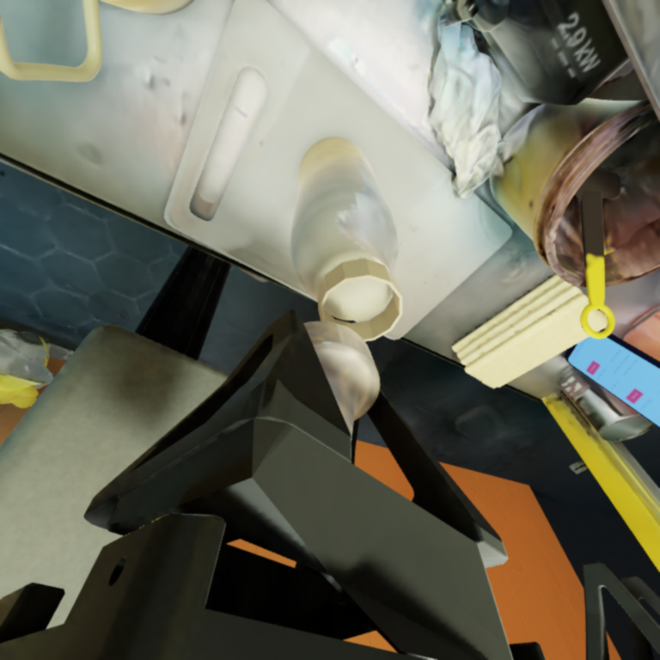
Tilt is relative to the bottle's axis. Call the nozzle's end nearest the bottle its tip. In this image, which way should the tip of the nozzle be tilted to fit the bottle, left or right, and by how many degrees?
Right, 3 degrees
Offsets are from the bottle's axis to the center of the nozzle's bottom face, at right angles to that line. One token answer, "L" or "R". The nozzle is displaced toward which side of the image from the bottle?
L
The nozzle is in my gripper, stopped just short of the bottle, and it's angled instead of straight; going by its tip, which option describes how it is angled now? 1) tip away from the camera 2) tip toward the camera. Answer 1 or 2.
1
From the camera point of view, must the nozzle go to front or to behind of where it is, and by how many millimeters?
To front, 7 mm
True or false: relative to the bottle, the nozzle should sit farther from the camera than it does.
False
